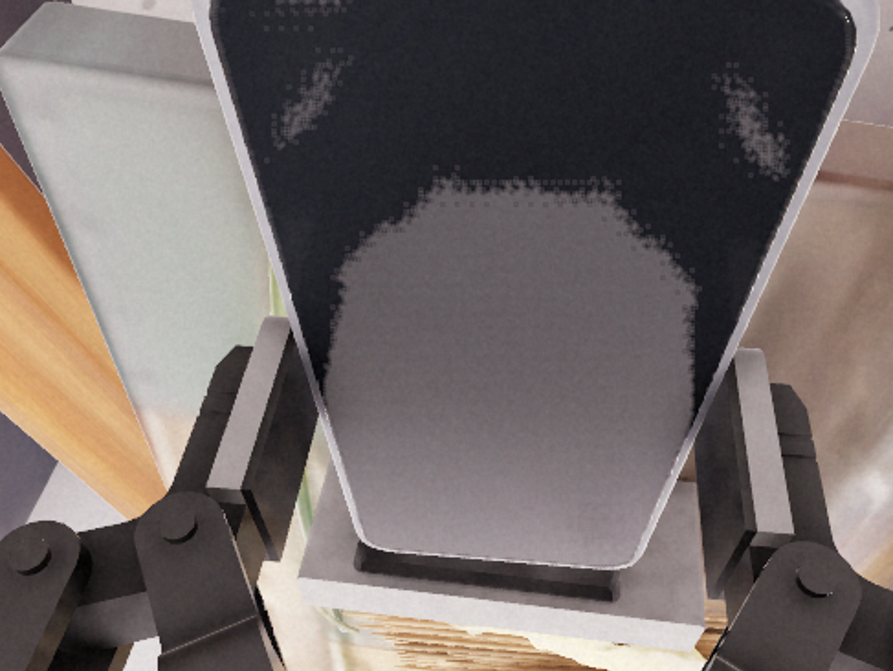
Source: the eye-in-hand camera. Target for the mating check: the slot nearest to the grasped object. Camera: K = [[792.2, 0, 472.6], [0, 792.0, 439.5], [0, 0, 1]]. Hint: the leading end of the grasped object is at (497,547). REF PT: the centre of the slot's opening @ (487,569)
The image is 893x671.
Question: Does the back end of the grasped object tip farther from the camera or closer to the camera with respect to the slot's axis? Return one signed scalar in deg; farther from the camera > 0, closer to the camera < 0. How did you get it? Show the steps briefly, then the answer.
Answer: If it were straight, the grasped object would be seen about 29° from end-on
It's seen about 23° from end-on
Its back end leans 29 - 23 = 6° closer to the camera, so its leading end points farther from the camera
So: -6

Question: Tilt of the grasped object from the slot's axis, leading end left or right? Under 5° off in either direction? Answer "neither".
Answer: neither

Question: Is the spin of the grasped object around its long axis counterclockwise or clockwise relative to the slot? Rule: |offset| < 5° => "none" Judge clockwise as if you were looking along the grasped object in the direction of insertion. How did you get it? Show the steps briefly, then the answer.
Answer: Across its leading end, its midline runs from (378,537) to (617,557)
Matched to the slot, that would run from (378,534) to (617,560)
So it's rolled about 1° counterclockwise
So: none

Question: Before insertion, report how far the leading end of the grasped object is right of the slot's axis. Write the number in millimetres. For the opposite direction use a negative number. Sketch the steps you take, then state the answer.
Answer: Leading end at (497,547), slot at (487,569)
Gap along the axis ≈ 13.4 mm
Pushed straight in, it lands at (494,571)
Its miss has a component of 7.3 px right
Scale that way ≈ 3.72 px/mm
Offset = 7.3 / 3.72 = 2.0 mm
So: 2.0

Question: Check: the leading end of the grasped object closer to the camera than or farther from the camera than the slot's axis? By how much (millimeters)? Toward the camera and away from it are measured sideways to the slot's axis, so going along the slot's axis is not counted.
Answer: closer, 0.3 mm

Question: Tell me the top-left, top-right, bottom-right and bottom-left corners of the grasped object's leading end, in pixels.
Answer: (380,522), (617,542), (617,572), (375,552)

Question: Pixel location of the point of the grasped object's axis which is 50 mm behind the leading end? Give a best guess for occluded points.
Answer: (503,448)

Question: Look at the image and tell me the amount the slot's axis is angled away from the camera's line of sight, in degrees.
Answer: 28°

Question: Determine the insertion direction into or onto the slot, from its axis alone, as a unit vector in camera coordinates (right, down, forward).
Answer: [-0.03, 0.60, 0.80]

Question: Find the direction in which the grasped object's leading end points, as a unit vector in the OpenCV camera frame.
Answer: [0.00, 0.51, 0.86]

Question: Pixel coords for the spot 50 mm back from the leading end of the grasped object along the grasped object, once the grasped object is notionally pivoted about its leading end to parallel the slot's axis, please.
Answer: (511,427)
